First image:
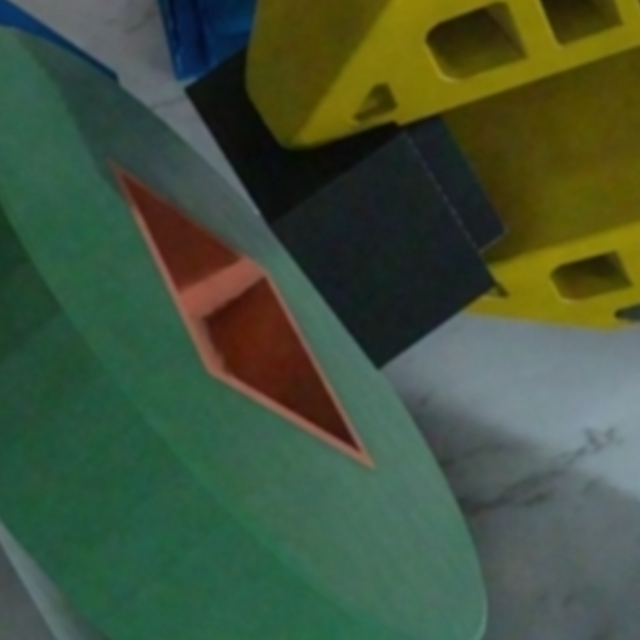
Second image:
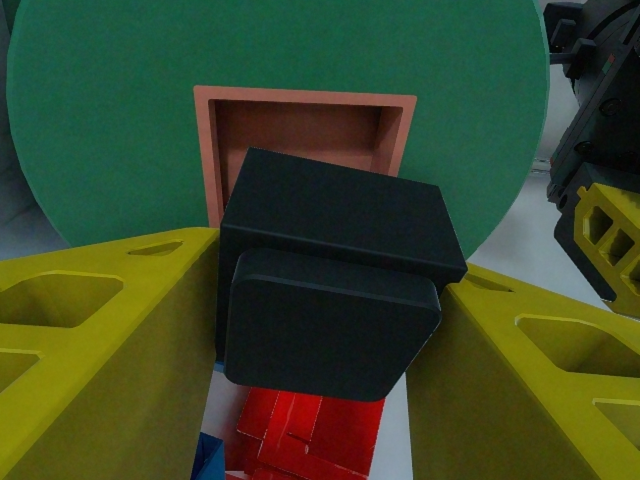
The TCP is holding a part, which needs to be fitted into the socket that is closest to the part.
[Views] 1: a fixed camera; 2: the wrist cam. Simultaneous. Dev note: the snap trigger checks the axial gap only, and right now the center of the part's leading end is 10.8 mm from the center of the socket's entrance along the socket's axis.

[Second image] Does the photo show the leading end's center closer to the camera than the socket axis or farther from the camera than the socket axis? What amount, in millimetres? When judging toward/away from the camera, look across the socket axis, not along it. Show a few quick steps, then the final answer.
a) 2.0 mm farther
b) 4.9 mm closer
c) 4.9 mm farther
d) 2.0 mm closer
The second image: leading end at (325, 238), socket at (303, 187)
The first image: leading end at (278, 228), socket at (241, 313)
Let g be the gap along the axis, d the offset away from the second image's camera, and s the offset to the right in the second image
s ≈ 1.9 mm
In the second image it looks 10.0 mm out along the axis: 0.55 g + 0.84 d - 0.02 s = 10.0
In the first image it looks 10.5 mm out along the axis: 0.97 g + 0.11 d - 0.23 s = 10.5
Solving: g = 10.7 mm, d = 4.9 mm
So: c
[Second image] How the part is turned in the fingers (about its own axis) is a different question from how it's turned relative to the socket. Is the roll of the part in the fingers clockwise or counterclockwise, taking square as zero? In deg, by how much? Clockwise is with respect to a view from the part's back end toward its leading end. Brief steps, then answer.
Across its leading end, its midline runs from (240, 222) to (405, 253)
Square in the fingers, that would run from (240, 231) to (409, 245)
So it's rolled about 8° clockwise
So: 8° clockwise
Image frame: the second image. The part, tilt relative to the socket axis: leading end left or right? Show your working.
Leading end at (325, 238)
20 mm back along its center line: (321, 328)
If it were straight, that would be at (346, 325)
The difference has a component of 24.8 px left
At about 6.81 px/mm, that's 24.8 / 6.81 = 3.6 mm
Its back end leans asin(3.6 / 20) = 10° that way, so its leading end points right
So: right
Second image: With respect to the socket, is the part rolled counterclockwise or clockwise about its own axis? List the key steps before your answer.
Across its leading end, its midline runs from (240, 222) to (405, 253)
Matched to the socket, that would run from (240, 230) to (408, 246)
So it's rolled about 7° clockwise
So: clockwise
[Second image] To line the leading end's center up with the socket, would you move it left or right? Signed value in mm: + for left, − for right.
1.9
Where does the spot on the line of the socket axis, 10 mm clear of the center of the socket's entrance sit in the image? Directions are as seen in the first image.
(300, 264)
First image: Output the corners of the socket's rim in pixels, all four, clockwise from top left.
(120, 173), (264, 274), (362, 454), (212, 365)
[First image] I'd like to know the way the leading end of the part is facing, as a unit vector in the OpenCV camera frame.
[-0.82, 0.57, -0.07]
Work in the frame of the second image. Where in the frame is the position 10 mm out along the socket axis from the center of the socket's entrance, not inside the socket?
(309, 217)
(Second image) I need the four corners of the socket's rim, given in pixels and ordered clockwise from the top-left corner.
(207, 98), (404, 106), (370, 248), (222, 252)
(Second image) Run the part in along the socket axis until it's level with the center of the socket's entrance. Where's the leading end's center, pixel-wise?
(317, 205)
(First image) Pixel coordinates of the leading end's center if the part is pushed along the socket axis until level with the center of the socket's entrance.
(216, 281)
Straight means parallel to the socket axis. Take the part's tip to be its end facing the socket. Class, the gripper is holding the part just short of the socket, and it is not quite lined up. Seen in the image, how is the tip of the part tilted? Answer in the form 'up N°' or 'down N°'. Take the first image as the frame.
up 5°
